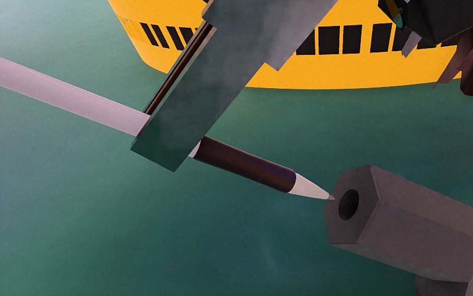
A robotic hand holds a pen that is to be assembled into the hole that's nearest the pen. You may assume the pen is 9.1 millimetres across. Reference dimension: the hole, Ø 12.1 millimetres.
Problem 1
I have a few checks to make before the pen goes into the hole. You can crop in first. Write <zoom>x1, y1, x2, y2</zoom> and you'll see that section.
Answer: <zoom>260, 120, 390, 250</zoom>
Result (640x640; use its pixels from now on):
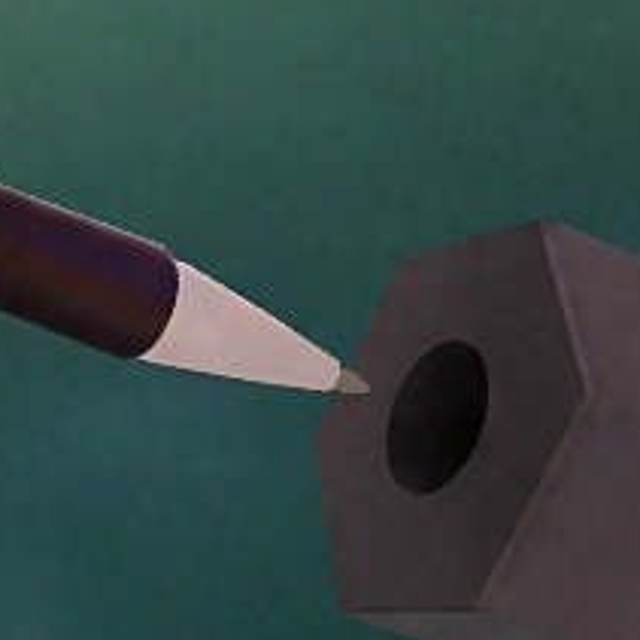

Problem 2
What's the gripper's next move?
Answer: Shift the pen 7.2 mm toward the viewer. Then push it straight in.
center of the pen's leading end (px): (366, 389)
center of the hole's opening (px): (435, 416)
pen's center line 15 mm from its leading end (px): (205, 327)
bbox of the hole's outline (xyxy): [386, 340, 487, 494]
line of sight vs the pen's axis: 58.2 degrees
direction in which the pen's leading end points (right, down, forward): [0.89, 0.35, 0.29]
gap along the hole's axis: 1.9 mm
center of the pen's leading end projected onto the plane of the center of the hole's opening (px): (387, 397)
